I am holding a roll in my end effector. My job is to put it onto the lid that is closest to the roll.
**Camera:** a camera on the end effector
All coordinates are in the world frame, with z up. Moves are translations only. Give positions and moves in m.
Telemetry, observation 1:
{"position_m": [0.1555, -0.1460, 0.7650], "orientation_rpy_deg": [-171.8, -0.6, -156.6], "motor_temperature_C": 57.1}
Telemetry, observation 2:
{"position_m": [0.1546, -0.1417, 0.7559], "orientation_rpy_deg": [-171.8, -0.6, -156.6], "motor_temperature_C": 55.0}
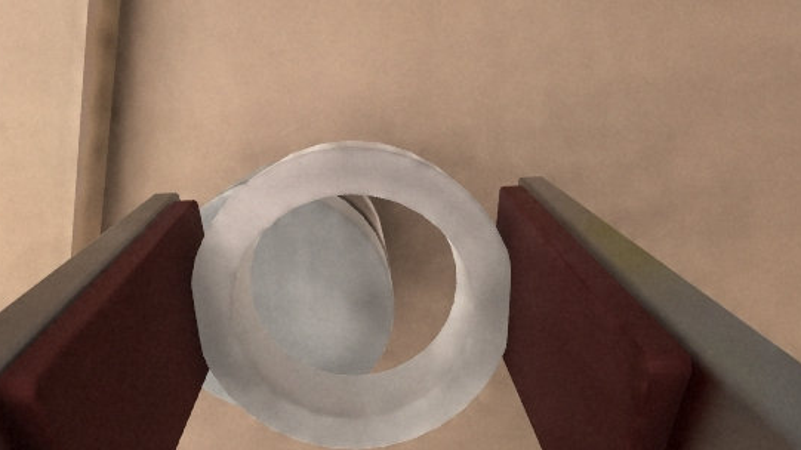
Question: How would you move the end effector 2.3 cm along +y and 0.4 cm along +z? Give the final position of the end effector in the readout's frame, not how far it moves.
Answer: [0.1546, -0.1187, 0.7599]
